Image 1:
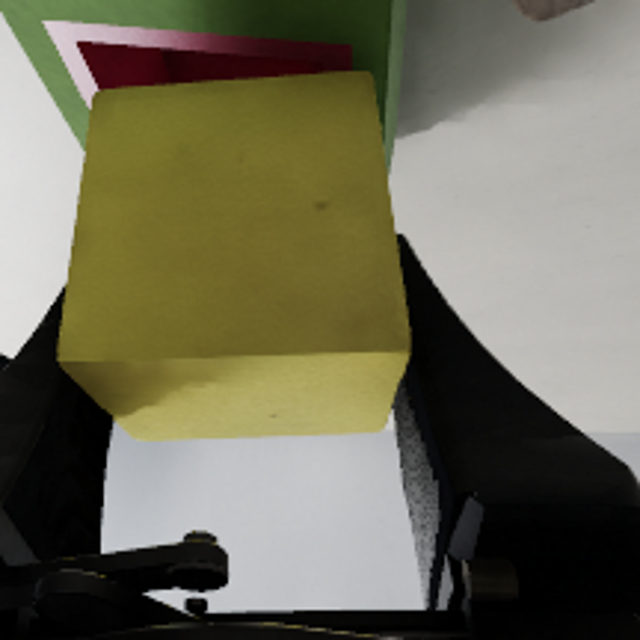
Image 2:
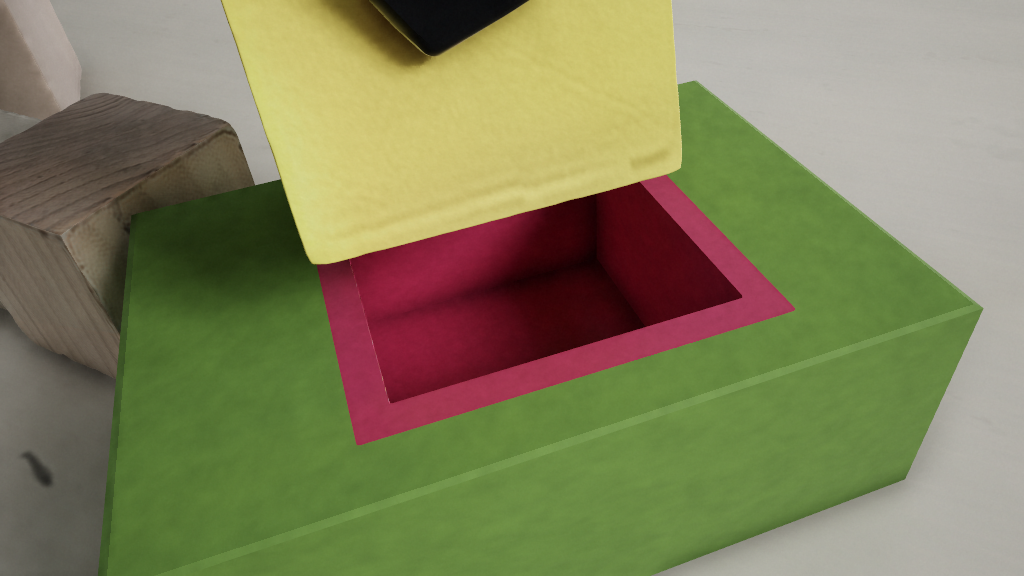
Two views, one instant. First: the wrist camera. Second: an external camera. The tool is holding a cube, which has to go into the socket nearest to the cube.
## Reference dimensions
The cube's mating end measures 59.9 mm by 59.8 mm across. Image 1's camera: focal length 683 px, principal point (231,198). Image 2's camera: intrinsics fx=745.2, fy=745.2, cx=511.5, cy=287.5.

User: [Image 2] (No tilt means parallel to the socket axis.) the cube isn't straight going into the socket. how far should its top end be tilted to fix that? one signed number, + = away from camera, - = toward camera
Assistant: -13.9°
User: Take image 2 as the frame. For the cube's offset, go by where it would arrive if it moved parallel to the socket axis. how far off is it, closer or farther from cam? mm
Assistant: farther, 10 mm
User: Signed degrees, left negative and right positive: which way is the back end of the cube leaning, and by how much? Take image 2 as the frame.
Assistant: -4.6°
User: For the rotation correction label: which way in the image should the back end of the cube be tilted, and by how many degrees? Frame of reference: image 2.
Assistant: Right, 4.6°
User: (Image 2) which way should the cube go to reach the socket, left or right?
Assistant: right
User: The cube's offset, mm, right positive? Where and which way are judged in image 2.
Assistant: -7 mm
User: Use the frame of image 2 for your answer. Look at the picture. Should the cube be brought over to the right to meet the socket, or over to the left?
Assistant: right
